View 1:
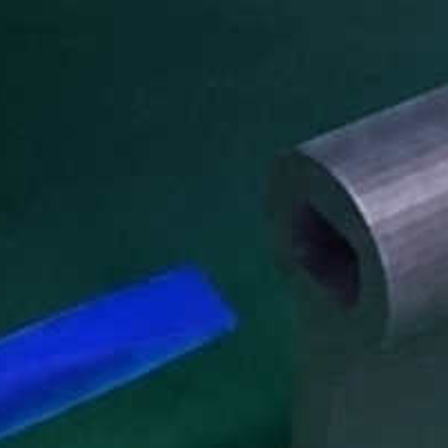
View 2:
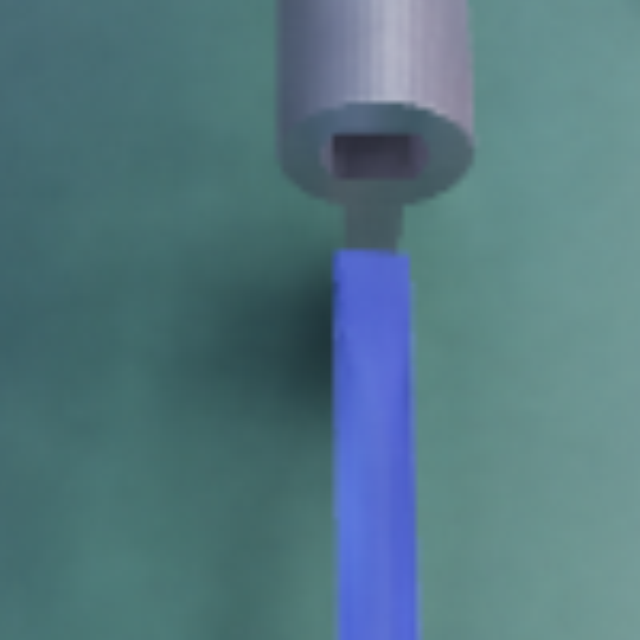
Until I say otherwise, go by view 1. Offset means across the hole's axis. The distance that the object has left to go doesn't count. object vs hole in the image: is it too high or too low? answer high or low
high
